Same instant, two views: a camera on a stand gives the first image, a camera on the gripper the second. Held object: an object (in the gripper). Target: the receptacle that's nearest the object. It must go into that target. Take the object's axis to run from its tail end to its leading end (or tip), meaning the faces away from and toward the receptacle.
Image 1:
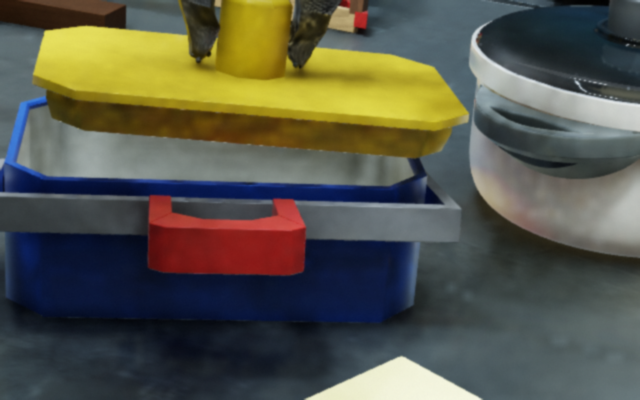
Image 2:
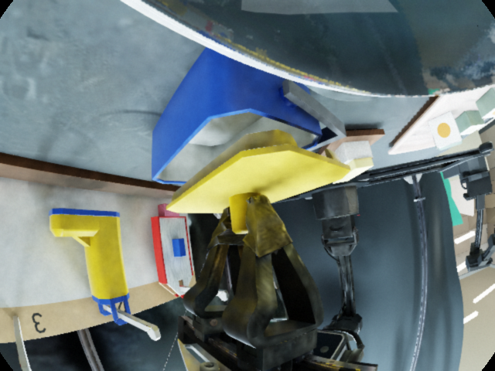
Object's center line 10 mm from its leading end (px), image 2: (244, 192)
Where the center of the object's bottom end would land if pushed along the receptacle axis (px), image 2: (241, 161)
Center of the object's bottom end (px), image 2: (243, 177)
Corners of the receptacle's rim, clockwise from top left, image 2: (226, 106), (326, 140), (223, 184), (152, 182)
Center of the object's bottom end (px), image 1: (244, 112)
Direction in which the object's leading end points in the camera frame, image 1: [-0.12, 0.94, 0.32]
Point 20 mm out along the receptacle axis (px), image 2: (227, 192)
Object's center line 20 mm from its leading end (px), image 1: (252, 47)
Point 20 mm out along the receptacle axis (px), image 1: (219, 74)

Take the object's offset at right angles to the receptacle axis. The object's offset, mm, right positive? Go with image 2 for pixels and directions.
11.7 mm

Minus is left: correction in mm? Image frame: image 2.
-11.7 mm
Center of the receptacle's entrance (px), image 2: (223, 163)

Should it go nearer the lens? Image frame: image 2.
No

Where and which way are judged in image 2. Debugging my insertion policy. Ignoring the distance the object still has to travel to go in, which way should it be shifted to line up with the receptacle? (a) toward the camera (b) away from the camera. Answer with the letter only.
b
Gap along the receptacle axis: 11.4 mm
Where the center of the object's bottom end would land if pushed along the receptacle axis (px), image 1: (242, 148)
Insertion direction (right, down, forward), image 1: [-0.07, 0.92, 0.38]

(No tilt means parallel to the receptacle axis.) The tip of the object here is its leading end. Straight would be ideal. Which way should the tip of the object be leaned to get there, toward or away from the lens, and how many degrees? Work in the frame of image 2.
Toward the lens, 4.6°

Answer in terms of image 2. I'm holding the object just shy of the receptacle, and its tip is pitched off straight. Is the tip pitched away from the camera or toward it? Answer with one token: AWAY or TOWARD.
AWAY
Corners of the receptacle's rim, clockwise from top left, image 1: (30, 93), (388, 105), (424, 187), (9, 174)
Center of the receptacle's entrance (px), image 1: (216, 137)

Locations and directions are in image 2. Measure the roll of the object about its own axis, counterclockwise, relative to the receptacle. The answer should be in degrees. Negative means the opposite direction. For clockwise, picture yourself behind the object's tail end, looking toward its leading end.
+0.6

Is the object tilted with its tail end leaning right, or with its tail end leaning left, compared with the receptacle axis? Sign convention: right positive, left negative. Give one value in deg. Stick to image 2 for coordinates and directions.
-0.7

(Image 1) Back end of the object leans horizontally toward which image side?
Right

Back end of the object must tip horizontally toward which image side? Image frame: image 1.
Left
